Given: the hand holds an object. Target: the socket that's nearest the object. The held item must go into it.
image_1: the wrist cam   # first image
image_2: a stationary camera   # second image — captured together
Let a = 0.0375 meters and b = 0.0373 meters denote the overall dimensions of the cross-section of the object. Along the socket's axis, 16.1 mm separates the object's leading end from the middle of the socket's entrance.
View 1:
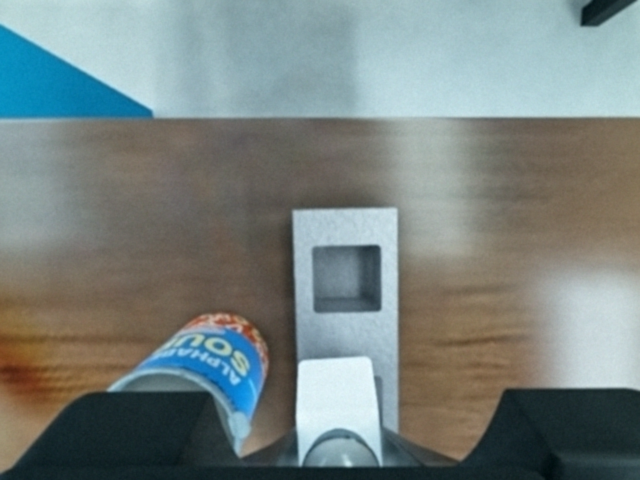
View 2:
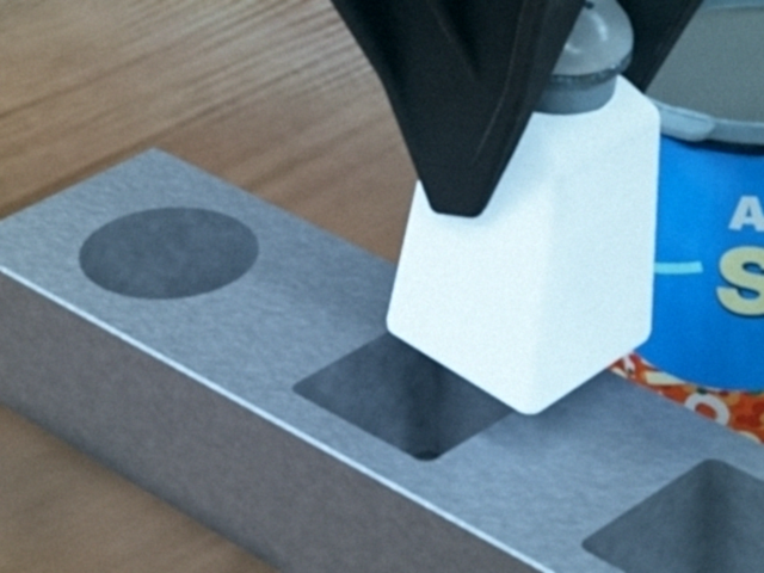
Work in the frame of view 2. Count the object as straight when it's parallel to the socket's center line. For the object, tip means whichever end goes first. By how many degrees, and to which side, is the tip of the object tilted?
6° to the left
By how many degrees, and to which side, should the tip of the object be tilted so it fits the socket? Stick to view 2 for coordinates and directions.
6° to the right
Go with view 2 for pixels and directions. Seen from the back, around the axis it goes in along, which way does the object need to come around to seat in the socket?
Clockwise
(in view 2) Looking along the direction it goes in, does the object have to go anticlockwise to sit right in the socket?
No
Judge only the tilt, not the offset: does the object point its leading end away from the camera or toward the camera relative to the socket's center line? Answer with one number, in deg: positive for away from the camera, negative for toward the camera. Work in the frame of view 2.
5
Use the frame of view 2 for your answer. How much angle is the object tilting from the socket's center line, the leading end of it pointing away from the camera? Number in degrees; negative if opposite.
5
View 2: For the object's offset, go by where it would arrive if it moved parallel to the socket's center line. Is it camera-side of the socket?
Yes.
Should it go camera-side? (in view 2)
No.
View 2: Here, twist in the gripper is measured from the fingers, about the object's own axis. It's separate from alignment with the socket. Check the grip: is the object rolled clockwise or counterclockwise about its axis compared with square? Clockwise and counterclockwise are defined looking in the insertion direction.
counterclockwise
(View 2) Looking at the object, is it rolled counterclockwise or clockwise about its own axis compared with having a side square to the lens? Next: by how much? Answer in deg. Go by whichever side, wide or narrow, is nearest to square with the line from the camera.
clockwise, 36°
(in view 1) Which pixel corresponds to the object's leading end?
(336, 393)
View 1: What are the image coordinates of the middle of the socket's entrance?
(349, 408)
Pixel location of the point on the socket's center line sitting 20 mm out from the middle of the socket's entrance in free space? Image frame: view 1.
(352, 430)
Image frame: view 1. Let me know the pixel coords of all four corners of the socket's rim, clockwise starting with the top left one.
(314, 376), (382, 375), (383, 438), (316, 439)
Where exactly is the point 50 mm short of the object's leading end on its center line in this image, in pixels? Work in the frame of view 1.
(339, 448)
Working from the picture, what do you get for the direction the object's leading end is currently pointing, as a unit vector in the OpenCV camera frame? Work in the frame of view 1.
[0.03, 0.04, 1.00]
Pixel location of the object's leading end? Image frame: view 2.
(518, 334)
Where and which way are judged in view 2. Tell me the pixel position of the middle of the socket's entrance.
(424, 385)
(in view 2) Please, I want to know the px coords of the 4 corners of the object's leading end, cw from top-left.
(381, 330), (507, 253), (653, 338), (529, 421)
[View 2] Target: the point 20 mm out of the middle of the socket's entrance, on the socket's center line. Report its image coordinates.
(422, 298)
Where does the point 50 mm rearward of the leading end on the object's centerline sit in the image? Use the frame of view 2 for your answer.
(546, 116)
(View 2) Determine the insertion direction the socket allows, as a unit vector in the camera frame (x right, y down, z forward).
[0.03, 0.85, 0.52]
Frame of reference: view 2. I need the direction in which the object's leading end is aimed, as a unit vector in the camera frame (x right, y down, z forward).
[-0.07, 0.80, 0.59]
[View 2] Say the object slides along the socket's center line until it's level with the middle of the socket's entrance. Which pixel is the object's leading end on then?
(518, 404)
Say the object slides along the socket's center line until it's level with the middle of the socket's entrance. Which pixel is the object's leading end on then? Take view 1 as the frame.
(335, 378)
